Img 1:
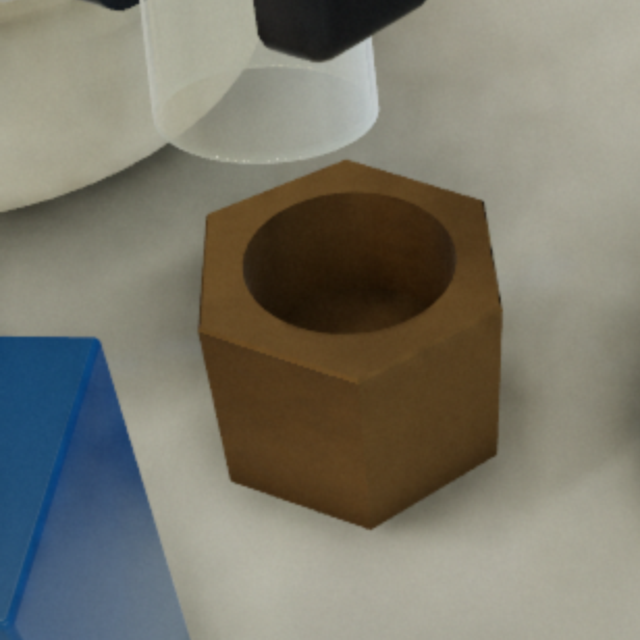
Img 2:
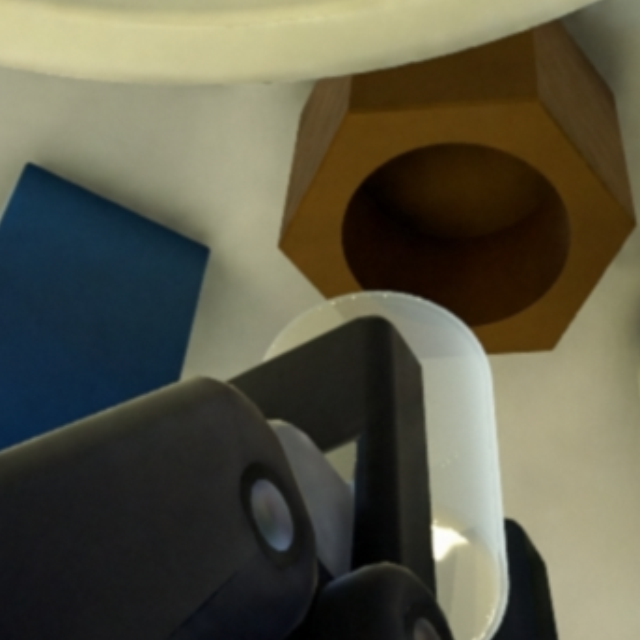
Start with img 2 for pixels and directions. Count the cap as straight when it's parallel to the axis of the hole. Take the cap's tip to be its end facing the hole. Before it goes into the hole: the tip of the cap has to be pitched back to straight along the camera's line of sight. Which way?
Toward the lens

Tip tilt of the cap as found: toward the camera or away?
As found, the tip is tilted 8.1° away from the camera.

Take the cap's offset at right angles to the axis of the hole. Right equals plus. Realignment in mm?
8.4 mm

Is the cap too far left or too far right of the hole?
left

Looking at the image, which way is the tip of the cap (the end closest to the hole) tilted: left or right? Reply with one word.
left
